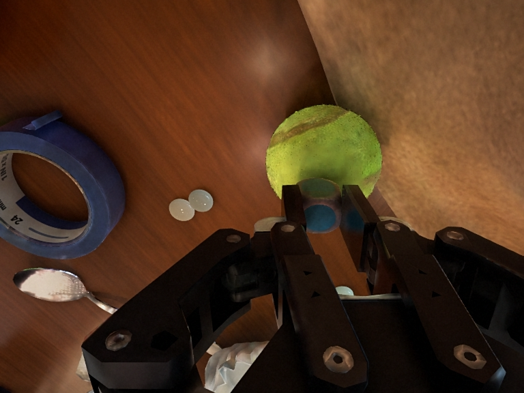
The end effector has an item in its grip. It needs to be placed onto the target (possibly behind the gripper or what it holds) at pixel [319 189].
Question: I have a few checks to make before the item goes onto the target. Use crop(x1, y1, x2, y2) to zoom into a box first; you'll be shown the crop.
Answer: crop(270, 140, 370, 240)
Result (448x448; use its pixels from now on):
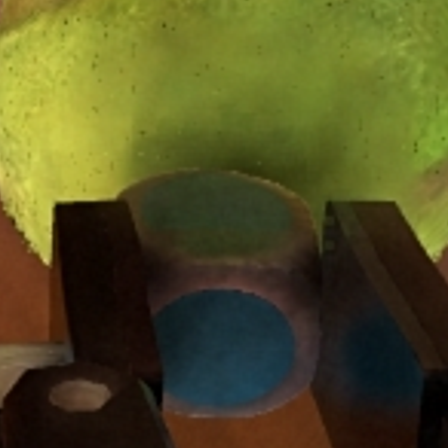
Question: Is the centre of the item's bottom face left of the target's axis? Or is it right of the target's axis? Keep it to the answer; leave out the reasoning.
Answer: Left
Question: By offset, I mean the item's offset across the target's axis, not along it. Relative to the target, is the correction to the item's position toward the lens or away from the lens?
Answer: Away from the lens
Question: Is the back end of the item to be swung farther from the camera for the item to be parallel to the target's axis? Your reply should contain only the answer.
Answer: Yes
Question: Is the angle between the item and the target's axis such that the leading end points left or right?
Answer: Left
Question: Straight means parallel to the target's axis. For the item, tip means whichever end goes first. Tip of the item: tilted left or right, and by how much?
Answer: Left by 11°
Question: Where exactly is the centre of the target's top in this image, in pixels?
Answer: x=221, y=221
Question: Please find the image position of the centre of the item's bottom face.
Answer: x=200, y=240
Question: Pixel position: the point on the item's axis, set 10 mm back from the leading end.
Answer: x=213, y=288
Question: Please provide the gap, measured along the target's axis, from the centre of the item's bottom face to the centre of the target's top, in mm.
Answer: 6.5
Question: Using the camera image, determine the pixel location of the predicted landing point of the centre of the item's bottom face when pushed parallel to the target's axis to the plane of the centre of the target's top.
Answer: x=204, y=210
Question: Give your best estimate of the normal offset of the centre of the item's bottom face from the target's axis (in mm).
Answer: 2.3
